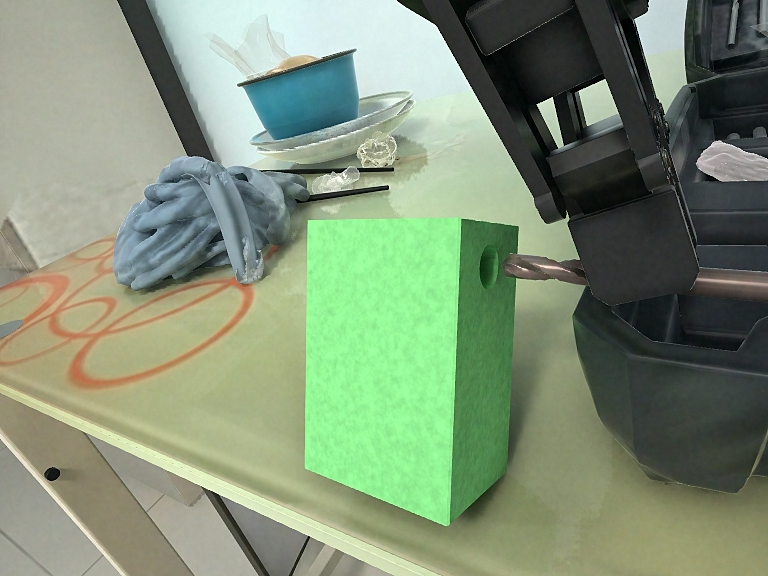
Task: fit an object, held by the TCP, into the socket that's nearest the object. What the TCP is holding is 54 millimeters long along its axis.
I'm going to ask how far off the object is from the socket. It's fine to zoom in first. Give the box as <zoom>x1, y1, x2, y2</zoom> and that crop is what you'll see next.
<zoom>450, 190, 620, 360</zoom>
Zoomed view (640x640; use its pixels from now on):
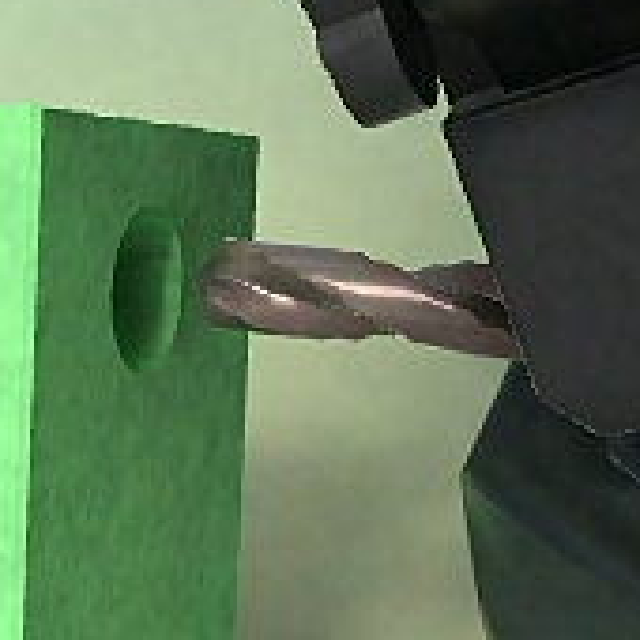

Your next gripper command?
Tilt the object's back end 2.3° toward the top of the picture and 7.3° nearer to the camera, pivoting on its leading end. Then slide it straight in.
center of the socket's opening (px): [148, 289]
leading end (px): [191, 283]
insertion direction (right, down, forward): [-0.81, -0.07, 0.59]
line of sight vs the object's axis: 74.8°
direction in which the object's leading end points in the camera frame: [-0.87, -0.11, 0.48]
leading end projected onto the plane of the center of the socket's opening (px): [152, 281]
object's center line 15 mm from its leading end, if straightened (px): [443, 294]
